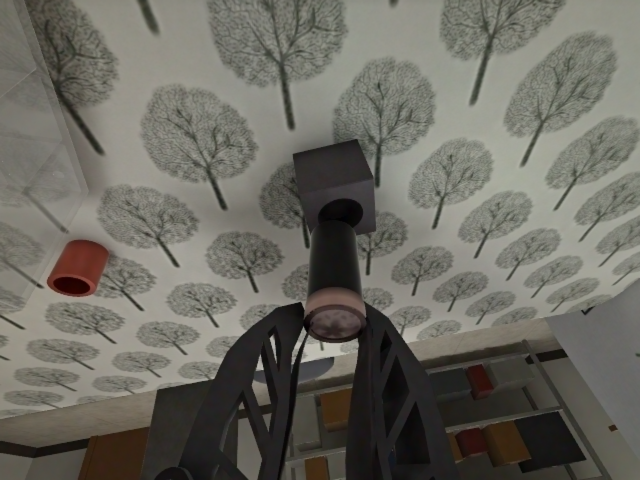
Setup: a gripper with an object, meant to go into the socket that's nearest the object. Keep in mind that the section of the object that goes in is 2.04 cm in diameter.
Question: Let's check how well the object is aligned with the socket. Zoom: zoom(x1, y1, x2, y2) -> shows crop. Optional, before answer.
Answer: zoom(250, 160, 440, 350)
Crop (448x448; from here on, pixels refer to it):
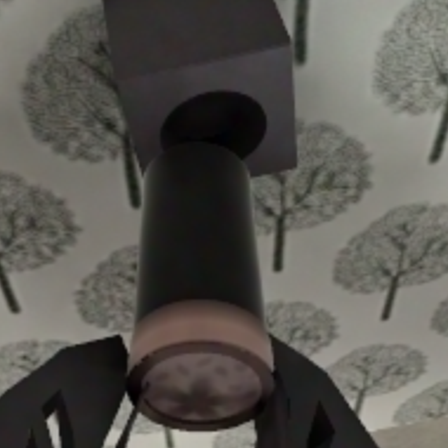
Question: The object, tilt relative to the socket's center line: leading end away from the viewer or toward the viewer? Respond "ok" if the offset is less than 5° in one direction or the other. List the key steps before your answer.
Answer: If it were straight, the object would be seen about 49° from end-on
It's seen about 39° from end-on
Its rear end leans 49 - 39 = 10° toward the viewer, so its leading end points away from the viewer
Answer: away
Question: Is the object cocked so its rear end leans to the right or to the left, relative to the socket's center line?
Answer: left
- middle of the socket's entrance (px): (213, 132)
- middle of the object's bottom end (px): (196, 185)
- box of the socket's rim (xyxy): [159, 90, 266, 170]
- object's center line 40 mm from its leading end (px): (200, 356)
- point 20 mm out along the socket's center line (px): (233, 206)
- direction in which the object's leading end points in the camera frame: [0.02, -0.63, 0.77]
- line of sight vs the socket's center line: 45°
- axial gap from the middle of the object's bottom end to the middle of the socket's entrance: 13.6 mm
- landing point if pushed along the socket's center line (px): (185, 136)
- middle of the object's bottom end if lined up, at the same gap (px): (226, 181)
